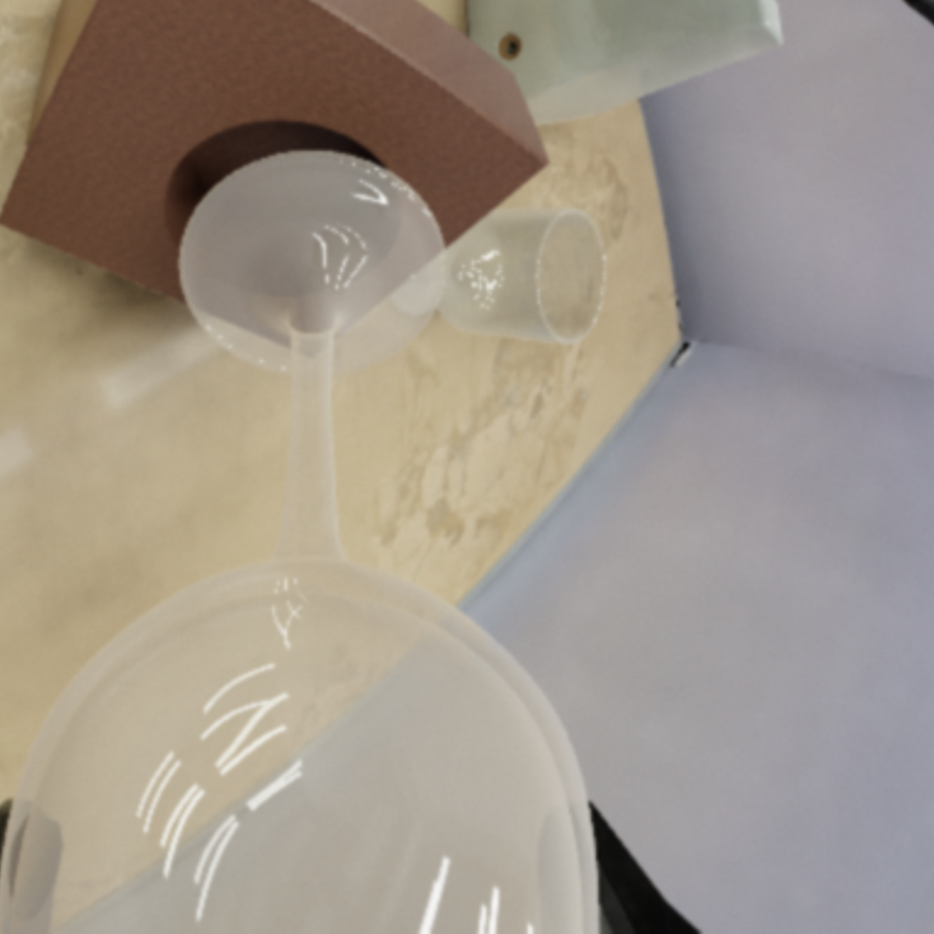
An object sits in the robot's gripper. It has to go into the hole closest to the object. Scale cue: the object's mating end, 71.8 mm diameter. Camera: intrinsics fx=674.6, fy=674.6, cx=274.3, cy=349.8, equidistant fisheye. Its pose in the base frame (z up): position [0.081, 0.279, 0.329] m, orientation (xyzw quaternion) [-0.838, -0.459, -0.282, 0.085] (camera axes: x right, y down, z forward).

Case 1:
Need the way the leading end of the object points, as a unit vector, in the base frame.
[-0.19, 0.70, -0.68]
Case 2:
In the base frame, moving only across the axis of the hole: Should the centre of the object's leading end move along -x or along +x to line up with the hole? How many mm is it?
+x, 4.5 mm
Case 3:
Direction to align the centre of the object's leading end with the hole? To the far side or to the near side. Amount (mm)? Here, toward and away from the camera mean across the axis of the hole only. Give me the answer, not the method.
far side, 10.9 mm
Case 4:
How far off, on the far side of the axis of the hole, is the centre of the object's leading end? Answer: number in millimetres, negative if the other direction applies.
-10.9
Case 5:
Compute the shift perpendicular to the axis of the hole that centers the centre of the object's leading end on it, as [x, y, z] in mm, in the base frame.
[4.5, -6.6, -12.0]
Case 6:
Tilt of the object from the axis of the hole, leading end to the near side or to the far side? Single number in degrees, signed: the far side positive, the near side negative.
14
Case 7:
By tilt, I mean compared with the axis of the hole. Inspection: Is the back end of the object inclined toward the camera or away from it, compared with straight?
The back end is inclined 14° toward the camera.
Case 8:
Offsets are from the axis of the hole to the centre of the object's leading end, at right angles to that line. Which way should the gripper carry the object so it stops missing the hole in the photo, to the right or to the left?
It should carry it to the left.
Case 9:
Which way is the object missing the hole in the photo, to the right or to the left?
It's missing it to the right.
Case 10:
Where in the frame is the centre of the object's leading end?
[312, 271]
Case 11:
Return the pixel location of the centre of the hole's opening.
[282, 219]
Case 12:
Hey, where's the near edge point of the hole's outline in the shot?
[284, 120]
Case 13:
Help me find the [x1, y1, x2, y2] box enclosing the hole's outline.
[164, 120, 401, 296]
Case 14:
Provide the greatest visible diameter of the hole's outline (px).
238 px
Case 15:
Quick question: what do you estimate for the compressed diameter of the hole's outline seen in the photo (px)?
176 px
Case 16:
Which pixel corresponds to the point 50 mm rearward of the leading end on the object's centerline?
[311, 399]
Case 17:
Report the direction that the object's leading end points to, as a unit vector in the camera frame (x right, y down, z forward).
[0.05, -0.63, 0.77]
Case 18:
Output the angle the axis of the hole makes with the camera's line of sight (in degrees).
43°
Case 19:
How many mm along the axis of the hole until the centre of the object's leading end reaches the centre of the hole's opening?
32.2 mm
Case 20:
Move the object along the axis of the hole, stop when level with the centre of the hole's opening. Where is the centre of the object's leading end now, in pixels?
[313, 194]
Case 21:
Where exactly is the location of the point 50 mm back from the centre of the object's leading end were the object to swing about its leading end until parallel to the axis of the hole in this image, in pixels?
[308, 433]
